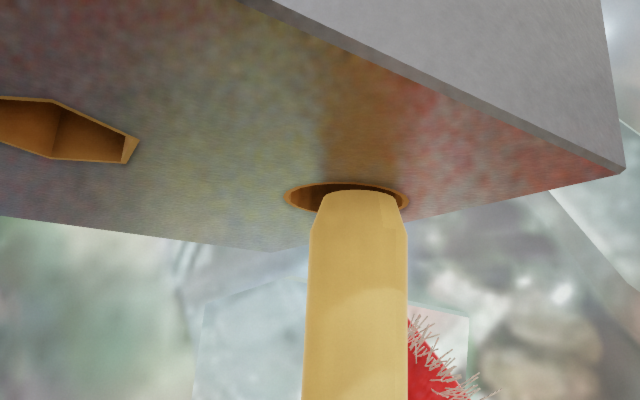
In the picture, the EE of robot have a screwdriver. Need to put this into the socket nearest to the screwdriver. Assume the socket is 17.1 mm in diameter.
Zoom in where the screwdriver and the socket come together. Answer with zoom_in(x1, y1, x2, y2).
zoom_in(220, 50, 570, 400)
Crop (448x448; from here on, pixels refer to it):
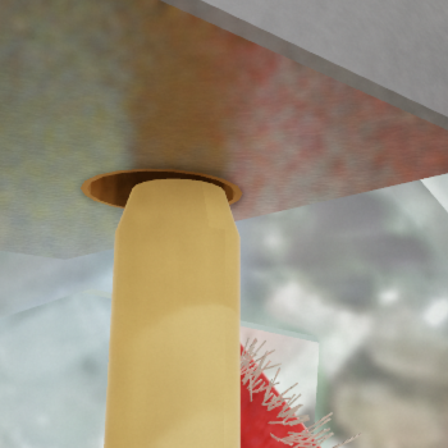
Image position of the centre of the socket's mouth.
(160, 193)
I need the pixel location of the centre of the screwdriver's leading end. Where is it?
(178, 191)
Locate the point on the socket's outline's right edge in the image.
(235, 196)
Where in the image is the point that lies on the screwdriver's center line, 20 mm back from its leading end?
(173, 386)
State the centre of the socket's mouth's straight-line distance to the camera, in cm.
6.3 cm
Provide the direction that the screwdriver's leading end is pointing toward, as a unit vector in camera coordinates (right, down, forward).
[0.05, -0.96, 0.26]
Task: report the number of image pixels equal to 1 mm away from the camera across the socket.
2.3
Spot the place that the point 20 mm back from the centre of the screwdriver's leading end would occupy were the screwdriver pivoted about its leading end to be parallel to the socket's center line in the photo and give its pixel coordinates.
(172, 386)
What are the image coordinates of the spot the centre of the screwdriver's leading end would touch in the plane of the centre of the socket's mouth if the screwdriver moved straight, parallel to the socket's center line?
(178, 183)
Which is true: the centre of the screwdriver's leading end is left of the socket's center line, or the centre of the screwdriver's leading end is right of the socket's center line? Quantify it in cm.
Right, 0.19 cm
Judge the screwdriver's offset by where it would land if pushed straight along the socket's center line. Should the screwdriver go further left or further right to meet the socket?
left
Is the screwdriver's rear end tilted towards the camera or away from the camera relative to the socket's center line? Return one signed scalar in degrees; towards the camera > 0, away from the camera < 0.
-1
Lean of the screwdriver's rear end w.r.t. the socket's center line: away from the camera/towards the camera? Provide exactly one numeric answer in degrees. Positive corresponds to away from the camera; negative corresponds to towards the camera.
1
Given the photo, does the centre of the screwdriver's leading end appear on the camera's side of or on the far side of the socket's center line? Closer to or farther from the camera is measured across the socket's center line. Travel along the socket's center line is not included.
Camera's side
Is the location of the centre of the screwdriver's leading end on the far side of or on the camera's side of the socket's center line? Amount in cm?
Camera's side, 0.44 cm
